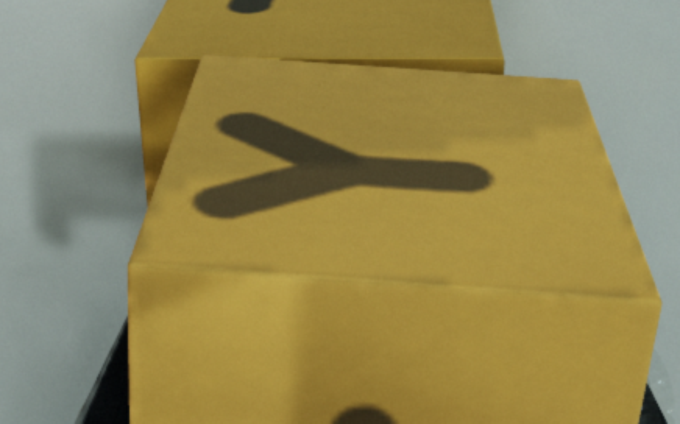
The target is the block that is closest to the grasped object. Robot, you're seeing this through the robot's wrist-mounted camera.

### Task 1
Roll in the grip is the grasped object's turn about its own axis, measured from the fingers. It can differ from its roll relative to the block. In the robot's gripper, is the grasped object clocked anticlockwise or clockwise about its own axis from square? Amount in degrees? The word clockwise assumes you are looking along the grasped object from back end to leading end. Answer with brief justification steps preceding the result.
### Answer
Across its leading end, its midline runs from [199, 216] to [555, 241]
Square in the fingers, that would run from [199, 230] to [557, 226]
So it's rolled about 5° clockwise
Answer: Clockwise, 5°
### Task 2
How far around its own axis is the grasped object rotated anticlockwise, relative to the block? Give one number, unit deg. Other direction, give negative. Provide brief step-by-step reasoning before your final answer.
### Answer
Across its leading end, its midline runs from [199, 216] to [555, 241]
Matched to the block, that would run from [199, 228] to [556, 229]
So it's rolled about 4° clockwise
Answer: -4
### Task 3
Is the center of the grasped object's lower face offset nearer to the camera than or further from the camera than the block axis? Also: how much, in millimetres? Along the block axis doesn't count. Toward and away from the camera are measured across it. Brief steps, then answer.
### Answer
Leading end at [377, 228], block at [321, 221]
Gap along the axis ≈ 2.0 mm
Pushed straight on, it lands at [377, 221]
Its miss has a component of 4.4 px nearer to the camera
Scale that way ≈ 6.25 px/mm
Offset = 4.4 / 6.25 = 0.7 mm
Answer: Nearer, 0.7 mm
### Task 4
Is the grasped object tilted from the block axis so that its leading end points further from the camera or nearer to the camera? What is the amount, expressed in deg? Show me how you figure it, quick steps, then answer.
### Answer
Leading end at [377, 228]
30 mm back along its center line: [376, 367]
If it were straight, that would be at [372, 362]
The difference has a component of 4.8 px further from the camera
At about 7.24 px/mm, that's 4.8 / 7.24 = 0.7 mm
Its back end leans asin(0.7 / 30) = 1° that way, so its leading end points nearer to the camera
Answer: Nearer, 1°
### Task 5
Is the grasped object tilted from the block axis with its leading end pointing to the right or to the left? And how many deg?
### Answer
Left, 1°
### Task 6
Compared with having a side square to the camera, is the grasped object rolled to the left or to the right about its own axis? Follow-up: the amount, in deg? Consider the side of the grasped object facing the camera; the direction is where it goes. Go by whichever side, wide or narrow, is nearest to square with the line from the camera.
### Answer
Right, 4°
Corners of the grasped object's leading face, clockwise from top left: [201, 53], [580, 78], [533, 385], [197, 361]
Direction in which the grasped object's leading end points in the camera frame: [0.04, -0.39, 0.92]
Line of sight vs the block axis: 30°
